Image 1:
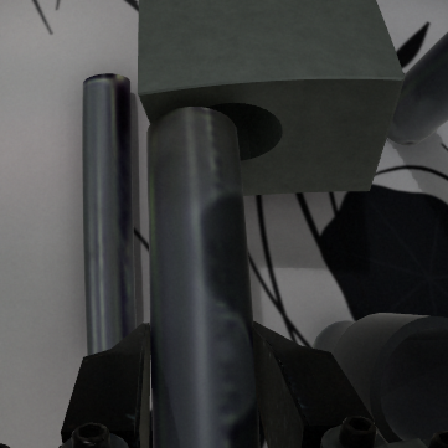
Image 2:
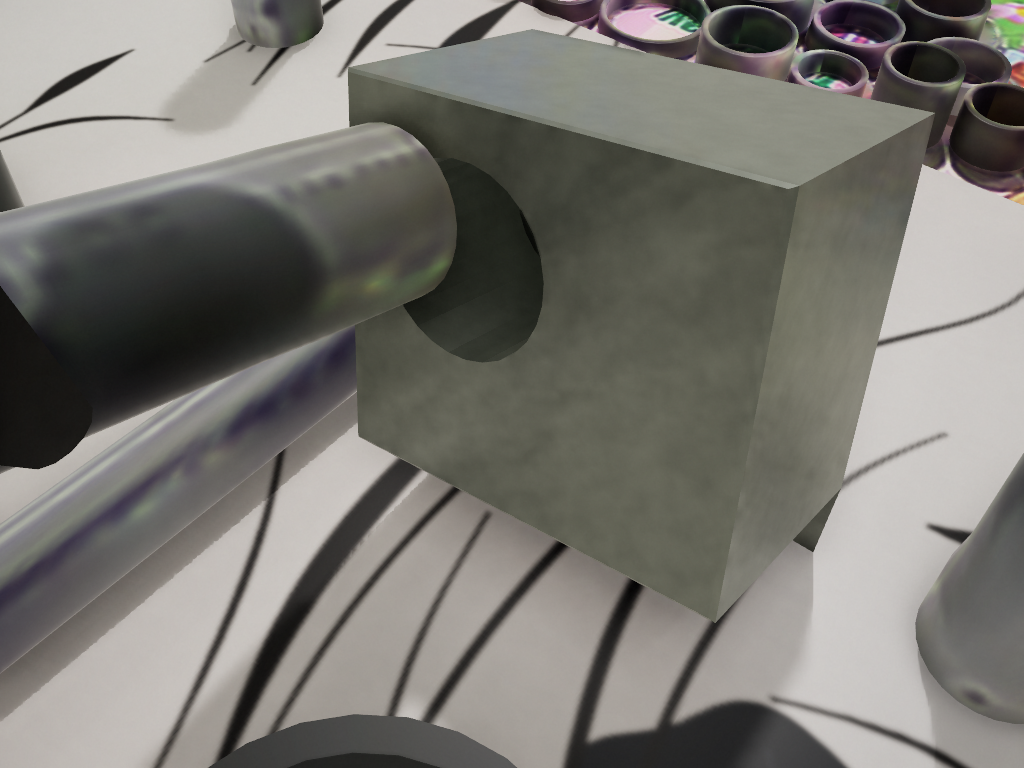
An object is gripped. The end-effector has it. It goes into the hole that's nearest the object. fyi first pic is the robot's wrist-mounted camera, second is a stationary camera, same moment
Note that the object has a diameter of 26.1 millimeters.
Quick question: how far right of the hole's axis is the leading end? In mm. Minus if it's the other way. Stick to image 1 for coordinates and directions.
-11.6
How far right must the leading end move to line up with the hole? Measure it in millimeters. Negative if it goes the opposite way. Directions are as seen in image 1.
+11.6
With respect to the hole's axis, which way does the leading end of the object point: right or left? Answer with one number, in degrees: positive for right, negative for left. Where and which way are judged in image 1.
-0.4
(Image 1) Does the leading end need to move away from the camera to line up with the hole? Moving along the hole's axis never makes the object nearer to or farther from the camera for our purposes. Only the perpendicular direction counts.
yes
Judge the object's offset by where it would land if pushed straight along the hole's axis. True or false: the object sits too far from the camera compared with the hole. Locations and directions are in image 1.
False
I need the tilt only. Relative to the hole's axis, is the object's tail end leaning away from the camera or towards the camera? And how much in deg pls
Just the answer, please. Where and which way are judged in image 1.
towards, 1.3°
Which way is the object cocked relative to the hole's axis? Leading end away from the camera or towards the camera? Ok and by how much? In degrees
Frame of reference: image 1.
away, 1.3°
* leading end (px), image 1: [191, 134]
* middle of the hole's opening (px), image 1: [231, 134]
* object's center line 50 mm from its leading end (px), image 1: [200, 290]
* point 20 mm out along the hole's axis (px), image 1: [236, 189]
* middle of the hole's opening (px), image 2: [459, 263]
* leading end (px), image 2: [390, 212]
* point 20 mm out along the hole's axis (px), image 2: [360, 305]
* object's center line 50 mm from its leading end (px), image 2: [84, 313]
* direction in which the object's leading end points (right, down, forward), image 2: [0.61, -0.35, 0.71]
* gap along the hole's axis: 2.6 mm
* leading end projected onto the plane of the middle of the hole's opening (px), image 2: [403, 207]
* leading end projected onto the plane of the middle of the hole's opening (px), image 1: [191, 127]
